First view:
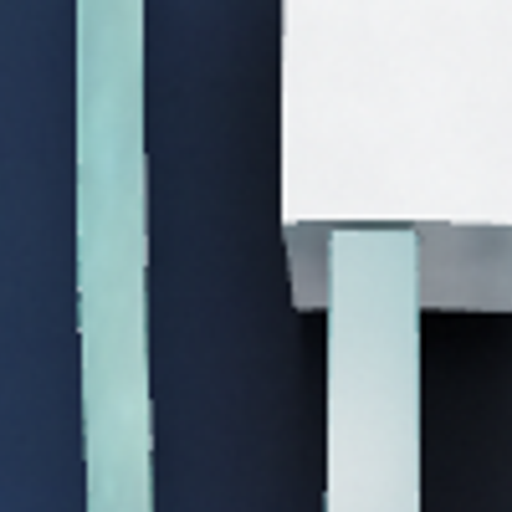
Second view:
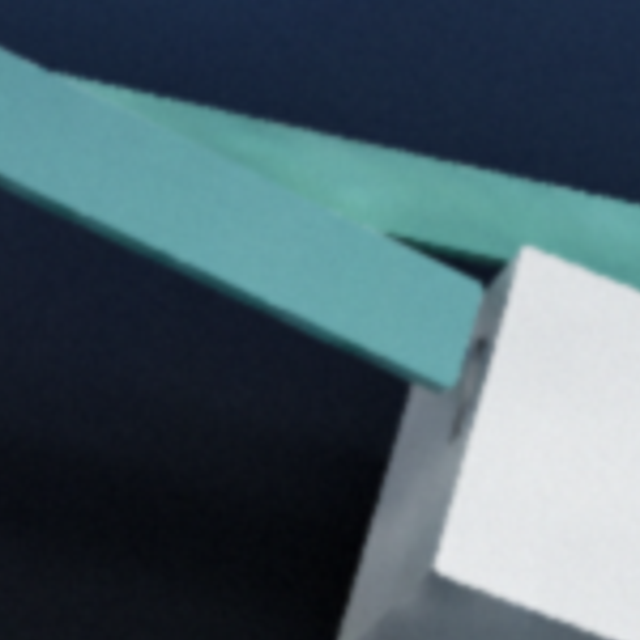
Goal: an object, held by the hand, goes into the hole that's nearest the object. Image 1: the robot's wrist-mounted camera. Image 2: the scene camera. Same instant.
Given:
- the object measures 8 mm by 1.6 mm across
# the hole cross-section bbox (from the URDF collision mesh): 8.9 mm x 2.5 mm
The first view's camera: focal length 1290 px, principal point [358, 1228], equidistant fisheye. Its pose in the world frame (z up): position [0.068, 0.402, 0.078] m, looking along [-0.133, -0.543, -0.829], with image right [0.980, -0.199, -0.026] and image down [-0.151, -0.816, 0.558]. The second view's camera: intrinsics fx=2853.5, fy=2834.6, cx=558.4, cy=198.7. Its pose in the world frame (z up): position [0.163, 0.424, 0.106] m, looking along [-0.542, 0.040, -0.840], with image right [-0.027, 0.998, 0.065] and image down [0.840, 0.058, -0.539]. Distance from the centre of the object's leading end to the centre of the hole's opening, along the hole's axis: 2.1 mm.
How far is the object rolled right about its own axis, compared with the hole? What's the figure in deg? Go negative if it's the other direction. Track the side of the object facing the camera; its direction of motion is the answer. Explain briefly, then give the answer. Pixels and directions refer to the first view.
Across its leading end, its midline runs from [331, 234] to [416, 236]
Matched to the hole, that would run from [331, 235] to [416, 235]
So it's rolled about 2° right
Answer: 2
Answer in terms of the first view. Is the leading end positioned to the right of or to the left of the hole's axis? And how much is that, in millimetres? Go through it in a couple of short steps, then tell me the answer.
Leading end at [373, 235], hole at [376, 239]
Gap along the axis ≈ 2.1 mm
Pushed straight in, it lands at [373, 217]
Its miss has a component of 2.3 px left
Scale that way ≈ 10.43 px/mm
Offset = 2.3 / 10.43 = 0.2 mm
Answer: 0.2 mm left
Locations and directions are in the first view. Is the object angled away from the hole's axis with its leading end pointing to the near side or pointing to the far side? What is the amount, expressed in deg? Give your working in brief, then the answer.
Leading end at [373, 235]
20 mm back along its center line: [373, 405]
If it were straight, that would be at [374, 416]
The difference has a component of 9.3 px to the near side
At about 3.69 px/mm, that's 9.3 / 3.69 = 2.5 mm
Its tail end leans asin(2.5 / 20) = 7° that way, so its leading end points to the far side
Answer: 7° to the far side
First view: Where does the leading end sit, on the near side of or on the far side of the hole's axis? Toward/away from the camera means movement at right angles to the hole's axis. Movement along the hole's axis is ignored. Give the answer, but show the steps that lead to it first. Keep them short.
The first view: leading end at [373, 235], hole at [376, 239]
The second view: leading end at [465, 341], hole at [469, 384]
Let g be the gap along the axis, d the offset away from the first view's camera, and s the offset to the right in the first view
s ≈ -0.2 mm
In the first view it looks -0.4 mm out along the axis: 0.88 g + 0.48 d = -0.4
In the second view it looks -2.5 mm across the axis (down is positive): 0.48 d + 0.88 s = -2.5
Solving: g = 2.2 mm, d = -4.8 mm
Answer: near side
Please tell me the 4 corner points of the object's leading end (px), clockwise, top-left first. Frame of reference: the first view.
[330, 230], [416, 231], [415, 240], [331, 239]
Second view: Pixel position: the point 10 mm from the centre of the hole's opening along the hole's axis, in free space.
[330, 328]
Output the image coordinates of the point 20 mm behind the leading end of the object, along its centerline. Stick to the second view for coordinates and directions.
[190, 208]
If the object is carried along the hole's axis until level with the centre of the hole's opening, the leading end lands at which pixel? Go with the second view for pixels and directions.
[495, 353]
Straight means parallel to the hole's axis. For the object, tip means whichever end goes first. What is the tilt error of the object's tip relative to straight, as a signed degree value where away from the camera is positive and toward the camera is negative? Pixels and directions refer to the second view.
+6°
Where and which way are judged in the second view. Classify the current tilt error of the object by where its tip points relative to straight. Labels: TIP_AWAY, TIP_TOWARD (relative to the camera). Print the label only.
TIP_AWAY
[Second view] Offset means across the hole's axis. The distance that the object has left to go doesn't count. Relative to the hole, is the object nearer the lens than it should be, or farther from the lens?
Nearer
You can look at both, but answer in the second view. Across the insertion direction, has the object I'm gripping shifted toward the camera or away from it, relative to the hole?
It has shifted toward the camera.
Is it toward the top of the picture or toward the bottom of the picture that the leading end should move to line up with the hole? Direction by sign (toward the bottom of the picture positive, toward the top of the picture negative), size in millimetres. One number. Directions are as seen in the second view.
2.5
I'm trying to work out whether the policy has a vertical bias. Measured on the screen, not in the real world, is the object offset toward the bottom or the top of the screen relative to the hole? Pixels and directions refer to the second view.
Top
